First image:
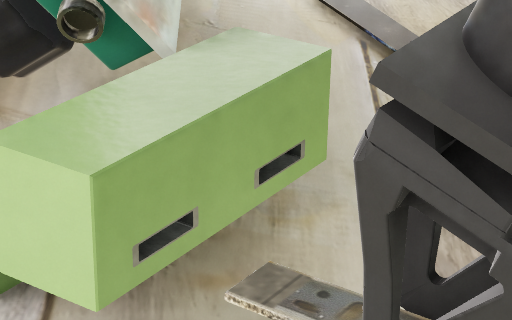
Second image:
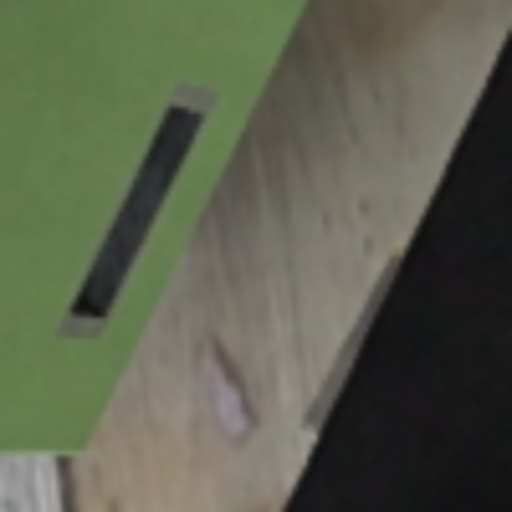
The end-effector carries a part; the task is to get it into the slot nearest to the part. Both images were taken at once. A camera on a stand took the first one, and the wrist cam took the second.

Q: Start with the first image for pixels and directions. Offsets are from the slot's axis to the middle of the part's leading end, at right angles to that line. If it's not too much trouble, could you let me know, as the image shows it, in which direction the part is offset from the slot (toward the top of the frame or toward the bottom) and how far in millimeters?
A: Toward the bottom of the frame, 4.8 mm

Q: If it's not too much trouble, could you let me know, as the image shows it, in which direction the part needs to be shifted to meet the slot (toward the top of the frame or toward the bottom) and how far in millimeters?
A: Toward the top of the frame, 4.8 mm

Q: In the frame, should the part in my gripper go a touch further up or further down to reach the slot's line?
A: up

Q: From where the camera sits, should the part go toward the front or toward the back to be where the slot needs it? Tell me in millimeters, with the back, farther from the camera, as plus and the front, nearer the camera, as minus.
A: -4.9 mm

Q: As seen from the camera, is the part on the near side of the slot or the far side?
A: far

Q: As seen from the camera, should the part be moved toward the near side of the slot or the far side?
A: near
